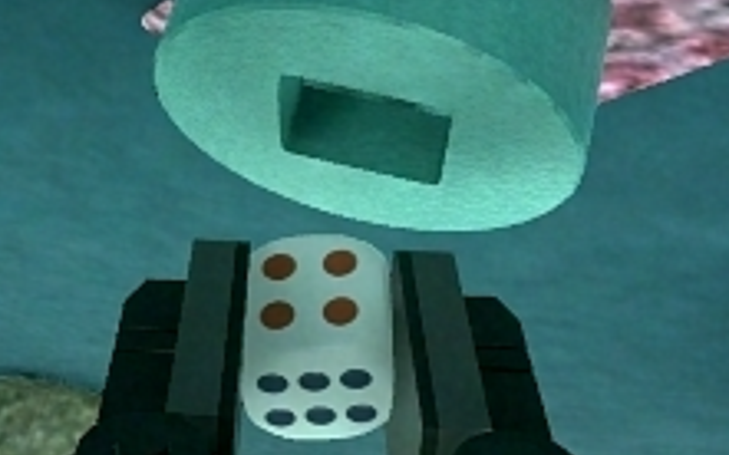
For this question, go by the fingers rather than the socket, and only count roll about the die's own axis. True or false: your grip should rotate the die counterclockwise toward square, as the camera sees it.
False

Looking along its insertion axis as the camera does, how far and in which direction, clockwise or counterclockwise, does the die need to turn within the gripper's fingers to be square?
It needs to turn 10° clockwise in the fingers.

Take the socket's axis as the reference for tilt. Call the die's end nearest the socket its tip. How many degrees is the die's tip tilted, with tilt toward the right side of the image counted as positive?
-10°

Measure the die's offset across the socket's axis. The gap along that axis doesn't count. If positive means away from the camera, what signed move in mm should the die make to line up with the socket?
+2.3 mm

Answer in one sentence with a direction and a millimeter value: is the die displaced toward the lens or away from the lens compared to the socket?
It is displaced 2.3 mm toward the lens.

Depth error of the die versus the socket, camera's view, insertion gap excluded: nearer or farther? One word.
nearer

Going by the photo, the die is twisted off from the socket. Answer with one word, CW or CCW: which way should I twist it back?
CW

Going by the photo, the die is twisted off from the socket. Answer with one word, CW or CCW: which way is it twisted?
CCW

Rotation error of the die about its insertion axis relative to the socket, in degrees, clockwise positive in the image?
-9

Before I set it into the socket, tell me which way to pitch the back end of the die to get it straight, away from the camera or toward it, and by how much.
Away from the camera by 20°

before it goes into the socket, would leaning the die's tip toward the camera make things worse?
no
